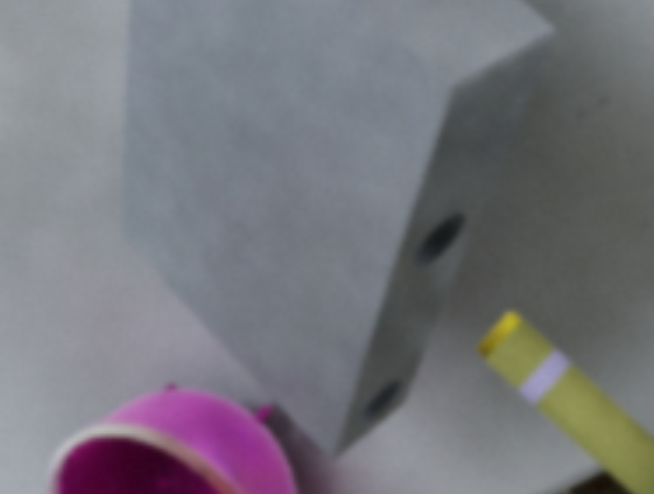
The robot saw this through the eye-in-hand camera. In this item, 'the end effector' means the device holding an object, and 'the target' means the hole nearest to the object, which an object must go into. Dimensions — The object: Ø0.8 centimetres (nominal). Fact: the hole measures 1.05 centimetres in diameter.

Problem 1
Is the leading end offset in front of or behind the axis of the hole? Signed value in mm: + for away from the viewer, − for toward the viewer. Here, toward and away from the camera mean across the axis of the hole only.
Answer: 1.7
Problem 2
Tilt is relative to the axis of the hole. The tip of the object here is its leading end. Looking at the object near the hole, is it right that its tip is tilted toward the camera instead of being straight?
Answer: Yes
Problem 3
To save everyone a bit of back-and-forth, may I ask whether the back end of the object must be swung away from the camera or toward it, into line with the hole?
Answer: Toward
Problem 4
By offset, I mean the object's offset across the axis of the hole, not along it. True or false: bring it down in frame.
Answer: False
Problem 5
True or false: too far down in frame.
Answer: True
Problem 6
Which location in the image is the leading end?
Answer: (492, 329)
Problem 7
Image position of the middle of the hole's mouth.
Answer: (438, 241)
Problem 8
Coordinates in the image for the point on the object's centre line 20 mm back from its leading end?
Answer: (598, 425)
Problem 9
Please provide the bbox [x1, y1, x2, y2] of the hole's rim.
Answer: [412, 213, 464, 269]
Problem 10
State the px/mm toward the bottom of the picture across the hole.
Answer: 7.1
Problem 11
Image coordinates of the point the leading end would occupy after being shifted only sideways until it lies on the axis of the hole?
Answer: (509, 308)
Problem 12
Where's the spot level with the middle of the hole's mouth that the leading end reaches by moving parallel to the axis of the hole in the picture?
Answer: (423, 263)
